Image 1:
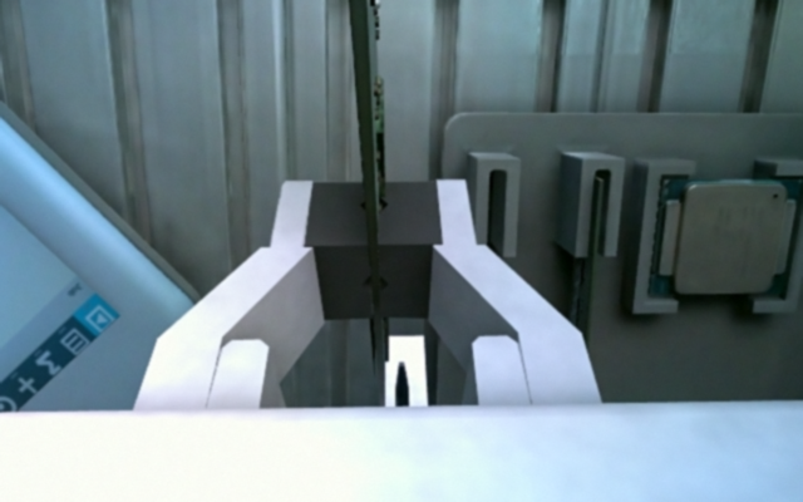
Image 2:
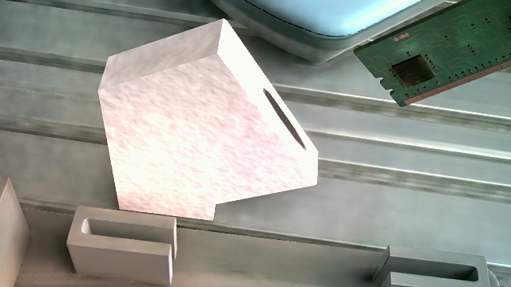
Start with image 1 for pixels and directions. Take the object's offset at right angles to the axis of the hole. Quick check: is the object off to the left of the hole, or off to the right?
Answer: It's off to the left.

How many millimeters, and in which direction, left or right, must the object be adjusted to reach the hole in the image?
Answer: 6 mm, right

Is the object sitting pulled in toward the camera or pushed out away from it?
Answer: Pulled in toward the camera, 2 mm.

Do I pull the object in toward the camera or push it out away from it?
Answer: Push it out away from the camera, 2 mm.

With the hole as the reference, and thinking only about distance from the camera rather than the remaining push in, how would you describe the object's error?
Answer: Closer to the camera than the target

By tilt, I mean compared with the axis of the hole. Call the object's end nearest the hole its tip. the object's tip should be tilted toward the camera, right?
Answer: yes
